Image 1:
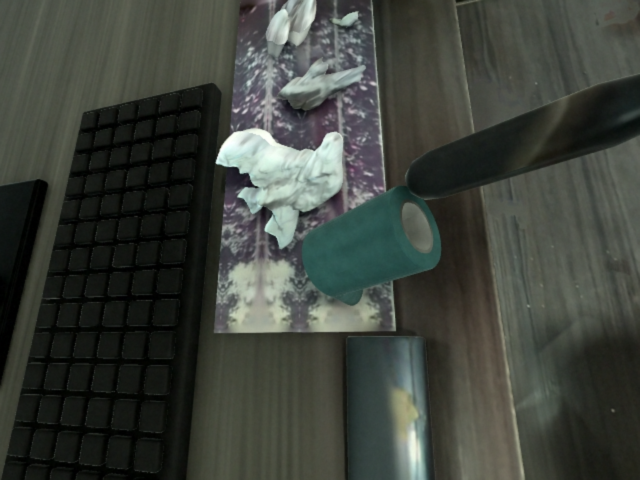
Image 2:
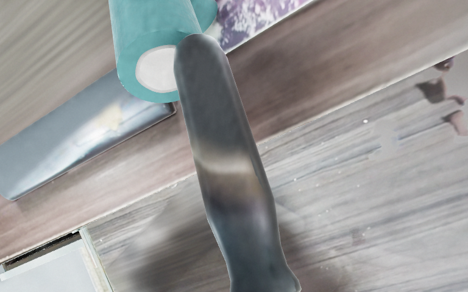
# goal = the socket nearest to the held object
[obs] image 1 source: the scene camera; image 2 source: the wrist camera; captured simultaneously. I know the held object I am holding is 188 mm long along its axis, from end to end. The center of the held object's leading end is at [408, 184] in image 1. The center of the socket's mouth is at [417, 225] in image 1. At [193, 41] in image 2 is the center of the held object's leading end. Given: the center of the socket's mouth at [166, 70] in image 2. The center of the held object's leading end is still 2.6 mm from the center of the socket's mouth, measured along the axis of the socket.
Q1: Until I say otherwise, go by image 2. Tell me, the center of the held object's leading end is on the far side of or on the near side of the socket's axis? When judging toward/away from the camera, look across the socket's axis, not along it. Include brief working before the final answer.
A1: Image 2: leading end at [193, 41], socket at [166, 70]
Image 1: leading end at [408, 184], socket at [417, 225]
Let g be the gap along the axis, d the offset away from image 2's camera, and s the offset to the right in image 2
s ≈ 12.8 mm
In image 2 it looks -7.8 mm out along the axis: 0.66 g + 0.75 d - 0.06 s = -7.8
In image 1 it looks -17.2 mm across the axis (down is positive): 0.77 d - 0.64 s = -17.2
Solving: g = 2.6 mm, d = -11.7 mm
Answer: Near side
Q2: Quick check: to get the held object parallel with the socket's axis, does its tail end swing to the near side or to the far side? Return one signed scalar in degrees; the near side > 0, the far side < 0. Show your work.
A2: If it were straight, the held object would be seen about 38° from end-on
It's seen about 45° from end-on
Its tail end leans 45 - 38 = 7° to the far side, so its leading end points to the near side
Answer: 7
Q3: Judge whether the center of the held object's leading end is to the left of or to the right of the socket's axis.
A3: Right
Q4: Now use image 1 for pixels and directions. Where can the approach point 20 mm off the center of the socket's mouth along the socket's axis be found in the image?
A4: [463, 207]
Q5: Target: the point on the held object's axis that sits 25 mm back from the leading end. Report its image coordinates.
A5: [470, 162]
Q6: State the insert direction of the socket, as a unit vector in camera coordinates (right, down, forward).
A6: [-0.67, 0.32, 0.67]
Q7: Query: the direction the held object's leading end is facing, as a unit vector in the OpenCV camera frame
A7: [-0.75, 0.21, 0.63]
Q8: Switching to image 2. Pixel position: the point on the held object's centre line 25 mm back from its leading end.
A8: [209, 96]
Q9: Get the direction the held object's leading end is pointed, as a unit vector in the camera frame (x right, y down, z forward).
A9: [-0.26, -0.86, 0.44]
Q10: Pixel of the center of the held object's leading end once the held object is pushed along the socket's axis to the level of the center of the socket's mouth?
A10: [192, 37]
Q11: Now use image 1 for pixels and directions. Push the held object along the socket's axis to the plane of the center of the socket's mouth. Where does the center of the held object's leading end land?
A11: [403, 186]
